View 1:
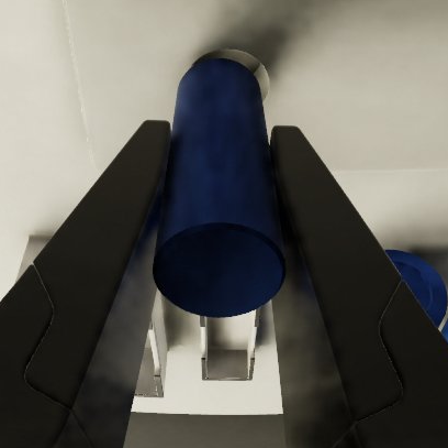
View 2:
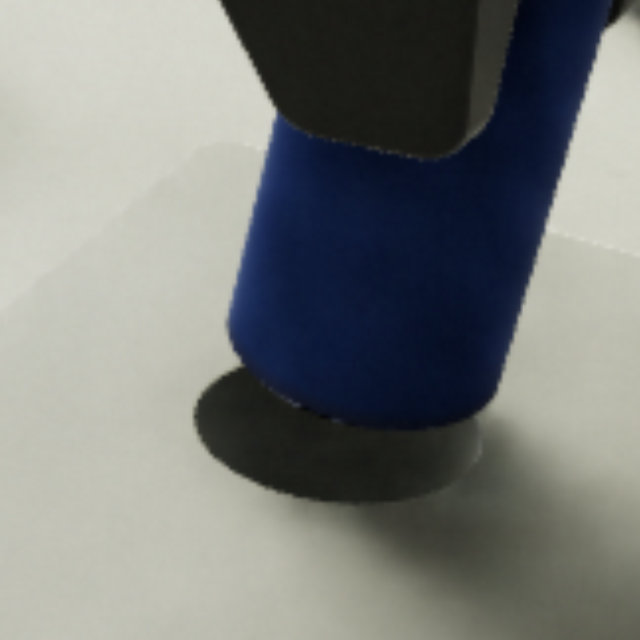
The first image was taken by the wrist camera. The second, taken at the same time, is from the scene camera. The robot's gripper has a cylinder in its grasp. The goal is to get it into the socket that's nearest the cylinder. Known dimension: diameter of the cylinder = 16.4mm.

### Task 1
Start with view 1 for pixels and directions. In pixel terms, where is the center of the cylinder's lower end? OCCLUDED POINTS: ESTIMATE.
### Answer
[219, 96]
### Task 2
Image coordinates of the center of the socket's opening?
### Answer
[227, 85]
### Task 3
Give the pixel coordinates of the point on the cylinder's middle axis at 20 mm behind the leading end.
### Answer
[219, 150]
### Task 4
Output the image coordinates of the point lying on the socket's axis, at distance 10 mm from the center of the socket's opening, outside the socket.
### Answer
[227, 115]
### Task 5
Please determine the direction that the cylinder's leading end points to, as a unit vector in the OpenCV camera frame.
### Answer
[0.07, -0.48, 0.88]
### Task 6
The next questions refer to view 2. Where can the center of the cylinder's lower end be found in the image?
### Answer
[361, 354]
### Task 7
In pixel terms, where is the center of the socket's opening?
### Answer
[338, 424]
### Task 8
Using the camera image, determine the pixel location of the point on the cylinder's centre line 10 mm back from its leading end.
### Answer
[399, 211]
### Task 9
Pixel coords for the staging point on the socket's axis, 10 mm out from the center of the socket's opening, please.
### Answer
[353, 276]
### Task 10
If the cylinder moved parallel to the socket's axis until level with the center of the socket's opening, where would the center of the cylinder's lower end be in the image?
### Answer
[355, 414]
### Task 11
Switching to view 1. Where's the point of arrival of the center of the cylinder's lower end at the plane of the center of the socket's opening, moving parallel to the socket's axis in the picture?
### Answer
[218, 84]
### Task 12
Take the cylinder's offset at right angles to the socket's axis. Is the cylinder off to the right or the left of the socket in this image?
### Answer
The left
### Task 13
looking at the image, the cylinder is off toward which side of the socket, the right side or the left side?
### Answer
the left side
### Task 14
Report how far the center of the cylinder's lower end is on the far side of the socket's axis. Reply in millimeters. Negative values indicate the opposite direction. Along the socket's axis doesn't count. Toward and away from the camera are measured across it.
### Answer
-0.4
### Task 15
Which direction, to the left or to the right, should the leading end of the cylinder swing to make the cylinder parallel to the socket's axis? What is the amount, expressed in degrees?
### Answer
0.3 degrees right
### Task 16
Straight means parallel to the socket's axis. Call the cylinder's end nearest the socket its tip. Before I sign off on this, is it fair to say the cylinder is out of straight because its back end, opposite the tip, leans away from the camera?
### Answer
No
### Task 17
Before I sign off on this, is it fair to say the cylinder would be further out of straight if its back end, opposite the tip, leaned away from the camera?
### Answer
No
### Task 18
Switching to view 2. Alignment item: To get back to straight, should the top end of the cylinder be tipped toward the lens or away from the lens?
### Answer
The top end should be tipped 3.1° away from the lens.
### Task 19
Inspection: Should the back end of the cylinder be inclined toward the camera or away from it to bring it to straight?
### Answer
The back end should be inclined 3.1° away from the camera.
